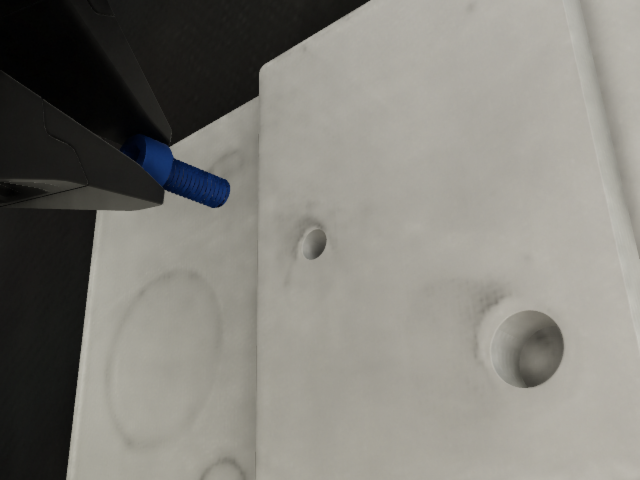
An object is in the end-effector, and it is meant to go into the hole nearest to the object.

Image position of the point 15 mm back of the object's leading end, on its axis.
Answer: x=173, y=175
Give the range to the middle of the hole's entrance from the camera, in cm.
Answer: 21.9 cm
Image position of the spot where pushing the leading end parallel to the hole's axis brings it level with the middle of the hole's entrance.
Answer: x=304, y=235
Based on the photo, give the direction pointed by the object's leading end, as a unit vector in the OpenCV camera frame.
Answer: [0.66, 0.26, 0.70]
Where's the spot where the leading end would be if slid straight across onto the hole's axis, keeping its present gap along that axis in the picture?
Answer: x=229, y=203
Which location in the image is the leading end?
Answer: x=219, y=194
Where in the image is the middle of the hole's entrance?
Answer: x=313, y=244
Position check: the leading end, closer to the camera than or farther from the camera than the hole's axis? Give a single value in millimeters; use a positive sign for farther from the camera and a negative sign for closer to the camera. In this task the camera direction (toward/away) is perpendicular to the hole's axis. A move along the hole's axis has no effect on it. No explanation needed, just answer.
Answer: 5.4
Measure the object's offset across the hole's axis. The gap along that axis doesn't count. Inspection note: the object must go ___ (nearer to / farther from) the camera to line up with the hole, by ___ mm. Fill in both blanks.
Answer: Nearer to, 5.4 mm
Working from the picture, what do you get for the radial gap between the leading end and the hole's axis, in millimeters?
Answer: 5.6
